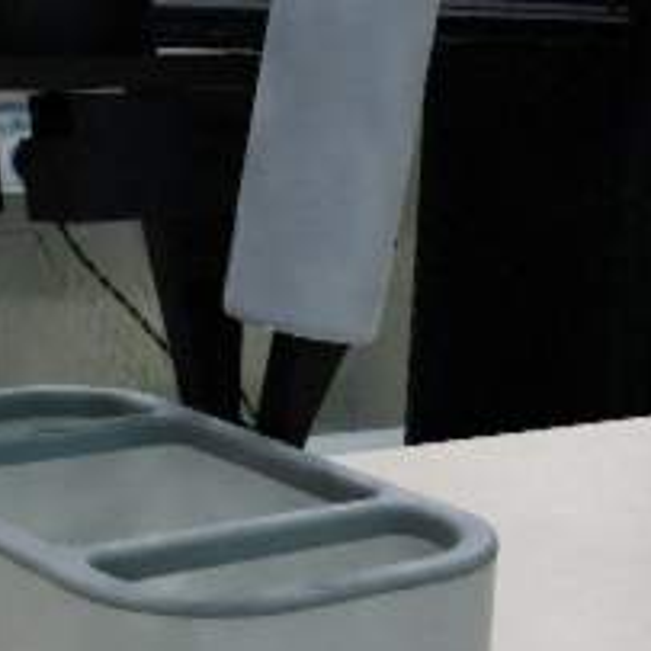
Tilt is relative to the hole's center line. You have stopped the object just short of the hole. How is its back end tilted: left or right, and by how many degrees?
Right, 10°
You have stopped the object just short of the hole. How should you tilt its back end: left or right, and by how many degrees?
Left, 10°
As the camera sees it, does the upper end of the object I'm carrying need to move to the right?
No
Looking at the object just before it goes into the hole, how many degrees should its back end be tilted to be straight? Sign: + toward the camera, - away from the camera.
+4°
